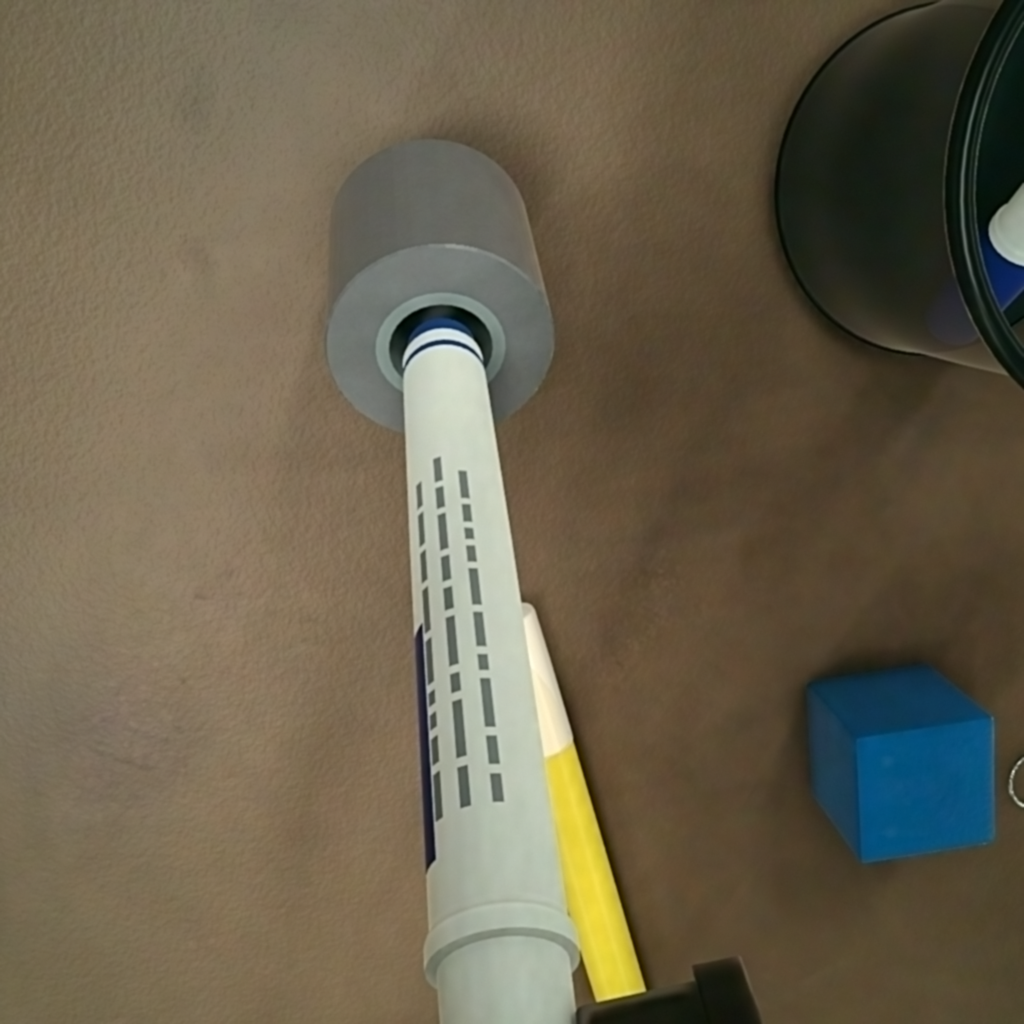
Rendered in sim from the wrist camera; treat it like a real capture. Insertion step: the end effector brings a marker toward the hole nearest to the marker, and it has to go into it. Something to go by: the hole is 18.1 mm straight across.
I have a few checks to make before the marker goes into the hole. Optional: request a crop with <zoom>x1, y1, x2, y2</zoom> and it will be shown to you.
<zoom>280, 220, 620, 560</zoom>
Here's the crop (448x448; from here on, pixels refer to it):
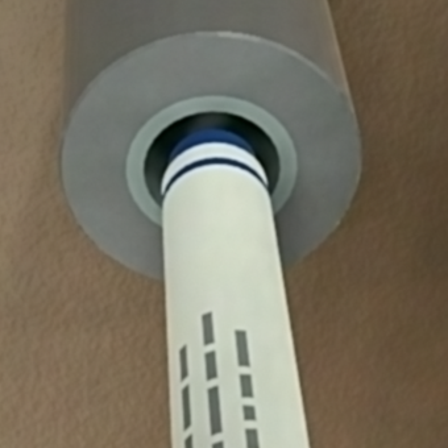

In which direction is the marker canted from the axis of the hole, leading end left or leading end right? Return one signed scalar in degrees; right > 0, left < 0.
0

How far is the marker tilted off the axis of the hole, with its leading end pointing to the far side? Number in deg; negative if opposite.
1

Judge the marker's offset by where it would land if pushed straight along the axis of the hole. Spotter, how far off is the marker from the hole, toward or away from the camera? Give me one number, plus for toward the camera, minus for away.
+3 mm

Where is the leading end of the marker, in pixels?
[212, 165]

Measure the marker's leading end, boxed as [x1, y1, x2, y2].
[167, 127, 256, 202]

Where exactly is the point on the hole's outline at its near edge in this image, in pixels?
[206, 111]

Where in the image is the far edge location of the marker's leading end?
[216, 202]

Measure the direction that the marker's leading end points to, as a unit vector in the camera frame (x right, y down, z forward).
[-0.10, -0.67, 0.74]

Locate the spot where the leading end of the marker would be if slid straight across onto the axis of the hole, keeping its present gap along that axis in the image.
[213, 181]

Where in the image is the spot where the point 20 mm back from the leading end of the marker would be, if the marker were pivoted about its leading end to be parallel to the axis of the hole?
[222, 260]
